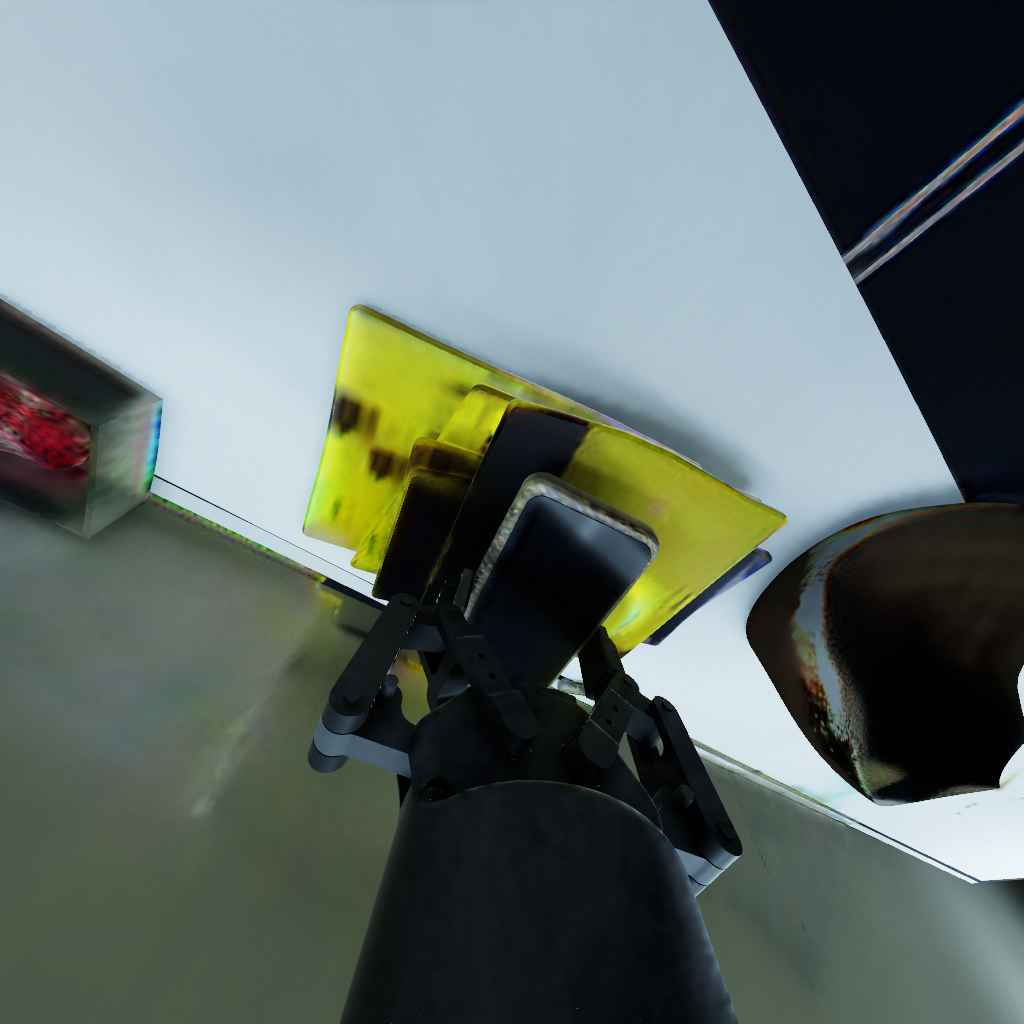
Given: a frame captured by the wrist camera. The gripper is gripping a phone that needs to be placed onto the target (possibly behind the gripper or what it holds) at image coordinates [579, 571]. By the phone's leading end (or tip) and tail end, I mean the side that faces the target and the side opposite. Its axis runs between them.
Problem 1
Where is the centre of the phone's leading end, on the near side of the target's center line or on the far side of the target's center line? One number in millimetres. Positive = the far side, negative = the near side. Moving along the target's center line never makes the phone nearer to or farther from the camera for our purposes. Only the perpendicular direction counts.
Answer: -8.0

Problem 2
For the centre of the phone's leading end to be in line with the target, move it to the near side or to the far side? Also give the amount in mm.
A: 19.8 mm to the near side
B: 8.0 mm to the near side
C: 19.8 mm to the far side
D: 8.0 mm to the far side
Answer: D

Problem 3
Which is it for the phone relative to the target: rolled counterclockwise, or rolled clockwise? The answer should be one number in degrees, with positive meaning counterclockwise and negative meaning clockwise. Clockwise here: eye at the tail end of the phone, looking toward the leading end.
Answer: 0

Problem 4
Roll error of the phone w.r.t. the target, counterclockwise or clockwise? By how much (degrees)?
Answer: 0 degrees

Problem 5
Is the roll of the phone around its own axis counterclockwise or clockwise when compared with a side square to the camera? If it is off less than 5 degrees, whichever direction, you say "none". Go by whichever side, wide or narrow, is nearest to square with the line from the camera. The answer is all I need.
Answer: clockwise

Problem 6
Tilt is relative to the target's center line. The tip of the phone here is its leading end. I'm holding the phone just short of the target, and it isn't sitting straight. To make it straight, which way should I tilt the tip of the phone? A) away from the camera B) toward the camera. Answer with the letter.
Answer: B

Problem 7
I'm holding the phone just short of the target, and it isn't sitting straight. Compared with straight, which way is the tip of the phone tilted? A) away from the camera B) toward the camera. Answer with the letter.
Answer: A

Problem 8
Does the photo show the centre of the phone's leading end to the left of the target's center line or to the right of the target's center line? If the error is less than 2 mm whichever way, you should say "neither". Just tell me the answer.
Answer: left

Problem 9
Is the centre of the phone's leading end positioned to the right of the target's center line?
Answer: no
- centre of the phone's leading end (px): (530, 606)
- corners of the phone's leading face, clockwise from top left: (531, 464), (668, 529), (529, 702), (429, 663)
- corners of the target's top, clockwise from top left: (516, 385), (799, 514), (612, 669), (414, 615)
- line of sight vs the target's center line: 48 degrees
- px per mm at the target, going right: 1.5
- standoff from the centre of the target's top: 31.4 mm
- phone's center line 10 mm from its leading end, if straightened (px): (530, 621)
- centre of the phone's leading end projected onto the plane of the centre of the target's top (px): (529, 567)
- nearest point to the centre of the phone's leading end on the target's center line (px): (586, 611)
